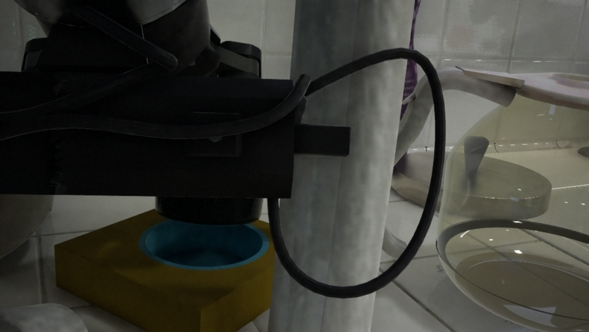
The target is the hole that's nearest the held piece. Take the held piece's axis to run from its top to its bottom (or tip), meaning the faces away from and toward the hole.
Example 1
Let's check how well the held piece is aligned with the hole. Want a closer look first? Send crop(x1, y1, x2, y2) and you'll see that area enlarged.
crop(50, 102, 280, 332)
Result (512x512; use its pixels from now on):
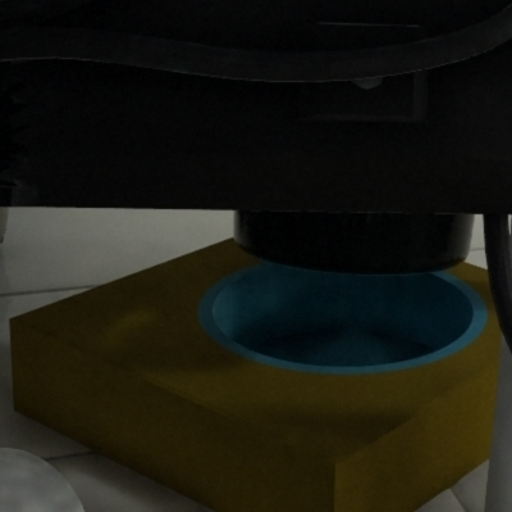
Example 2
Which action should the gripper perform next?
Tilt the held piece's top 2.3 deg left and 11.1 deg closer to the camera, pivoting on its bottom. Shift the held piece 1.8 mm left and 13.4 mm closer to the camera. Then push it straight in.
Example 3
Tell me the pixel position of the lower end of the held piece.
(352, 252)
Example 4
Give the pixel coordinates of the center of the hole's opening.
(344, 307)
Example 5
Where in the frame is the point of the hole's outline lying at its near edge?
(342, 366)
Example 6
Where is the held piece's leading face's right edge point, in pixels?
(465, 259)
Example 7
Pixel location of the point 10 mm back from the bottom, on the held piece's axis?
(354, 220)
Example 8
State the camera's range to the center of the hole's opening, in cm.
39.1 cm
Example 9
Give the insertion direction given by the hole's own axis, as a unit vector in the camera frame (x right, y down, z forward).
[-0.07, 0.95, 0.29]
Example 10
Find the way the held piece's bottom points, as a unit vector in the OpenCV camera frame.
[-0.09, 0.99, 0.10]
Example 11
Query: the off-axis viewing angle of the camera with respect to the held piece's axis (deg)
78.9
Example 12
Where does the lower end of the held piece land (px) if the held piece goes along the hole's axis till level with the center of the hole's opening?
(351, 289)
